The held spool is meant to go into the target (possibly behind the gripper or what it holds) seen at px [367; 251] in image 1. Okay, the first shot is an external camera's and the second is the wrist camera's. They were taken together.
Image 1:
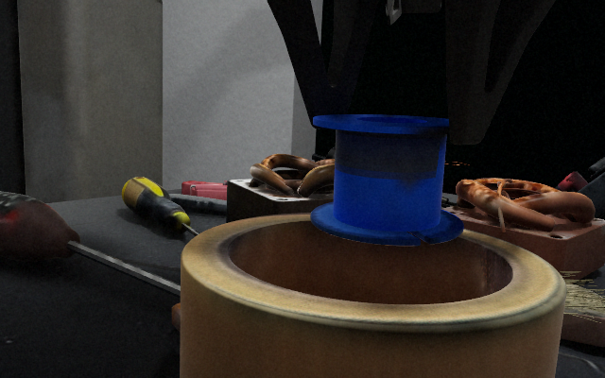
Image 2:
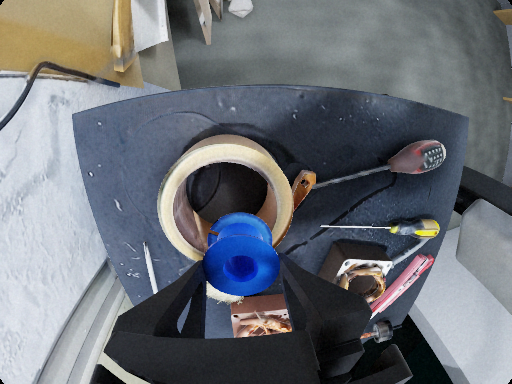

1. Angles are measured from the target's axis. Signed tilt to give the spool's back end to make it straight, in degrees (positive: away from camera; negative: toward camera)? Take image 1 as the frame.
+3°
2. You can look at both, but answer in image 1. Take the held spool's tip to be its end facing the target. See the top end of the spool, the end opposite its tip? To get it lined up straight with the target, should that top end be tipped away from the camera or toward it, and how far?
Away from the camera, 3 degrees.
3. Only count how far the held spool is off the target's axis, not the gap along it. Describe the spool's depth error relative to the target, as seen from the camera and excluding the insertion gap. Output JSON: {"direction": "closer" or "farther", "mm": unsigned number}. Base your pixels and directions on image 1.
{"direction": "farther", "mm": 24}
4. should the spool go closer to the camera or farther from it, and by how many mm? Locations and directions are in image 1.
closer to the camera, 24 mm
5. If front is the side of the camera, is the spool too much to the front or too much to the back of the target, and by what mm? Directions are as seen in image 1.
Too much to the back, 24 mm.
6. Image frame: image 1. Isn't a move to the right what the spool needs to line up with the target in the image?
No
